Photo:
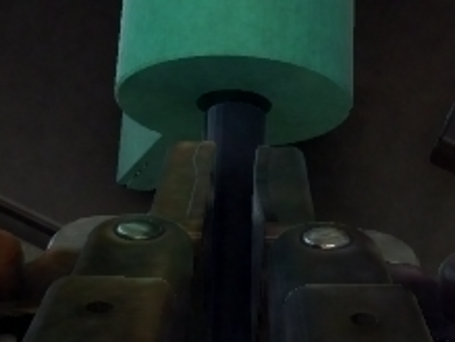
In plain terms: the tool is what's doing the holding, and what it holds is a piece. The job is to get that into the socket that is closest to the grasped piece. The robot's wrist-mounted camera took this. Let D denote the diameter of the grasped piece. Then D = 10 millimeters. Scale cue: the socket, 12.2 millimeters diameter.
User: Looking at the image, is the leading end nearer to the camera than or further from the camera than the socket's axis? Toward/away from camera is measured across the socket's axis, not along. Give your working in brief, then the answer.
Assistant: Leading end at (235, 115), socket at (233, 104)
Gap along the axis ≈ 2.8 mm
Pushed straight in, it lands at (236, 99)
Its miss has a component of 5.2 px nearer to the camera
Scale that way ≈ 2.45 px/mm
Offset = 5.2 / 2.45 = 2.1 mm
Final answer: nearer
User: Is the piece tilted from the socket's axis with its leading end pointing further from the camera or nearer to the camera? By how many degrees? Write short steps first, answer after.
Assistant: If it were straight, the piece would be seen about 68° from end-on
It's seen about 62° from end-on
Its back end leans 68 - 62 = 6° nearer to the camera, so its leading end points further from the camera
Final answer: 6° further
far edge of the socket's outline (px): (233, 119)
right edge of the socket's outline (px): (272, 106)
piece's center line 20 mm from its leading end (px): (231, 234)
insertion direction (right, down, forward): [0.03, -0.90, 0.43]
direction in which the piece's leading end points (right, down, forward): [0.02, -0.85, 0.52]
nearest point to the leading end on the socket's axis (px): (233, 120)
